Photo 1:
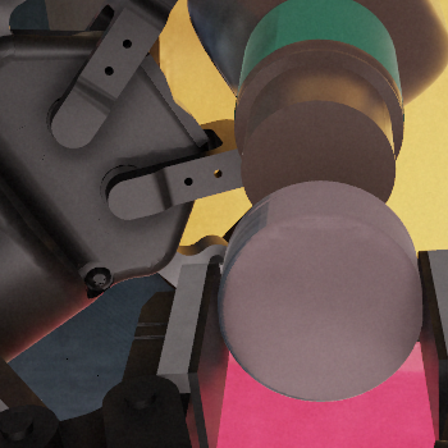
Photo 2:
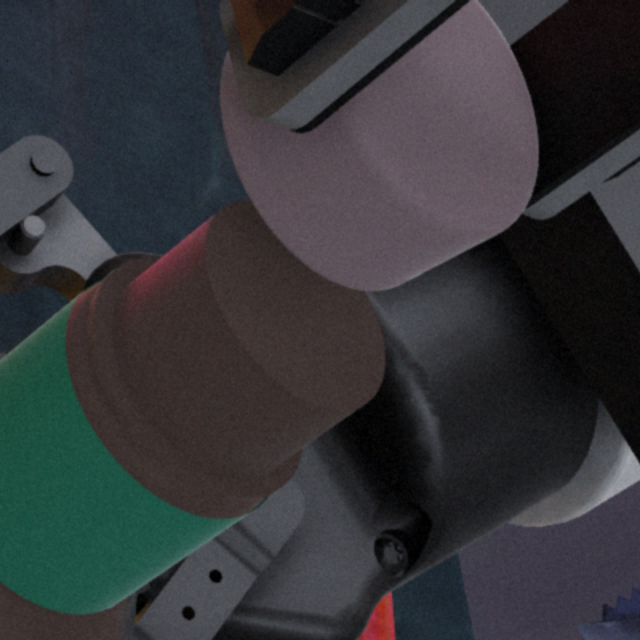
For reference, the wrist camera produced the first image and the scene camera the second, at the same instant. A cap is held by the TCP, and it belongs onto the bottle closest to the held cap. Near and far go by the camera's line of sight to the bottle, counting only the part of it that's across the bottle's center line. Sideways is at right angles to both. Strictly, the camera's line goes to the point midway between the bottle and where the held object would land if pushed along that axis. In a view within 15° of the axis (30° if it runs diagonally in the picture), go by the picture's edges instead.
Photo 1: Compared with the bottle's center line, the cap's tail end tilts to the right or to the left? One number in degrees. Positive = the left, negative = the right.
0

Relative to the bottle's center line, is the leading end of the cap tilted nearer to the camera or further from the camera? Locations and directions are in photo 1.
further

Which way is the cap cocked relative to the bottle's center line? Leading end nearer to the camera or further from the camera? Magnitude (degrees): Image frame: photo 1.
further, 10 degrees

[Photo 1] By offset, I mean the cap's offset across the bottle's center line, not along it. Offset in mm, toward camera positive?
-17 mm

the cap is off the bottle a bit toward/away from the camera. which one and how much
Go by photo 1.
away, 17 mm
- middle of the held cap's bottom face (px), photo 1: (320, 272)
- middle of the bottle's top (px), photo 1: (318, 172)
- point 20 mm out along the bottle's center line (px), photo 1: (318, 221)
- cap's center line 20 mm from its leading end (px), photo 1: (320, 313)
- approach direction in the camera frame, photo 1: [0.01, -0.53, 0.85]
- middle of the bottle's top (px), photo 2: (299, 302)
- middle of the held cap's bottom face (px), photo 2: (330, 151)
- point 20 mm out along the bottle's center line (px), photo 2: (405, 222)
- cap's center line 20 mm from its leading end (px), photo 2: (442, 88)
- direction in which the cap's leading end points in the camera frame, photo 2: [-0.70, 0.28, 0.66]
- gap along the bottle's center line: 11 mm
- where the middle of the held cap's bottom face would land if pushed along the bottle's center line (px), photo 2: (274, 196)
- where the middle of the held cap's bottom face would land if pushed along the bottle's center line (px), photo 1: (320, 244)

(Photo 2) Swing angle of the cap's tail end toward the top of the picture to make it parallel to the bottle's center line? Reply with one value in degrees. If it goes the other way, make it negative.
8

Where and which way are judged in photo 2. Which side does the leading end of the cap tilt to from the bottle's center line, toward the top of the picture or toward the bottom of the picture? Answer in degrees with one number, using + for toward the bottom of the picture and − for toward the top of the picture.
-8

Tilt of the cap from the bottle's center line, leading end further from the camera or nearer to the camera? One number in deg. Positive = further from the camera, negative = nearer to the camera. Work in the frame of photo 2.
6
